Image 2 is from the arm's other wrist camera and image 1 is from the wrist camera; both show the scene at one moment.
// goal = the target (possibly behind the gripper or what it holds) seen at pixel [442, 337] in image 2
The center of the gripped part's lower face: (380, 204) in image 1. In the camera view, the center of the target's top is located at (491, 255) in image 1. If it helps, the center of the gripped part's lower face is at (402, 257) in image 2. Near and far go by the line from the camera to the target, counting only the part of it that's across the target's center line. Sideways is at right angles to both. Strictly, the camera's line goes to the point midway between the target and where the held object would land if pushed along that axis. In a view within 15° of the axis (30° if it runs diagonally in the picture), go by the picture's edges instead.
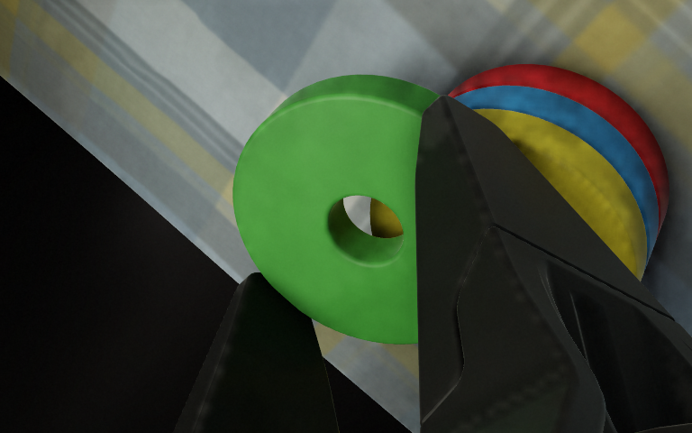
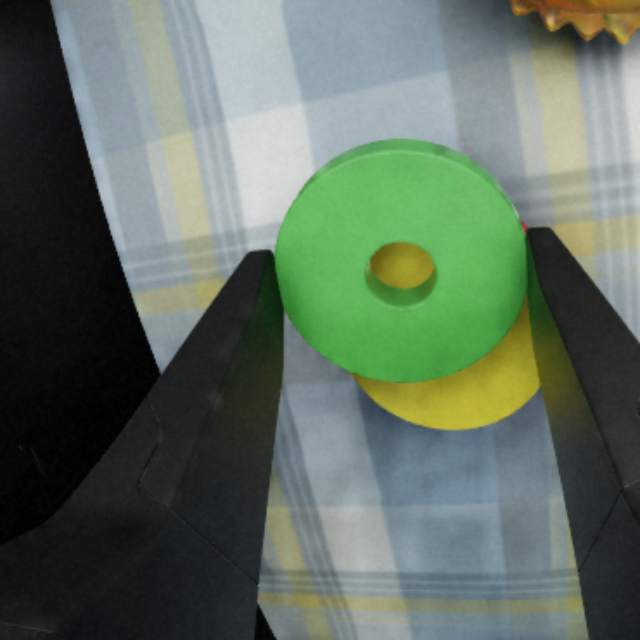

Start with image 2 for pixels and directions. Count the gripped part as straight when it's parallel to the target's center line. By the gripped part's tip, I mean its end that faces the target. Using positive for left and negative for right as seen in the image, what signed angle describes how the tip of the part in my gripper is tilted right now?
11°
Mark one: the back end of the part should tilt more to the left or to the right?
left
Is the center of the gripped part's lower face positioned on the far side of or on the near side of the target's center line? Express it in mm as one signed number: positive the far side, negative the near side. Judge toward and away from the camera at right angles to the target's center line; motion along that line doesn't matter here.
-13.5
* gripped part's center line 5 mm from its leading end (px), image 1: (370, 221)
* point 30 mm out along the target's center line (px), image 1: (409, 388)
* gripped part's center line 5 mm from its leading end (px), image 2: (401, 269)
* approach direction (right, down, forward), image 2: [0.25, -0.38, 0.89]
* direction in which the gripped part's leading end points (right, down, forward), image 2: [0.08, -0.45, 0.89]
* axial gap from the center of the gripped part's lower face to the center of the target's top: 4.6 mm
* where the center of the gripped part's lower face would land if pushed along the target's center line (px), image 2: (407, 249)
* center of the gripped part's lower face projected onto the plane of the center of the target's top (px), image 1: (392, 189)
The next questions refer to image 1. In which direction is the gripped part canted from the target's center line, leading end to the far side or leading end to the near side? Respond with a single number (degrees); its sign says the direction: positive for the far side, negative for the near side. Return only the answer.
+9
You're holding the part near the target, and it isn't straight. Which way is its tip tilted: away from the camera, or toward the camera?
away
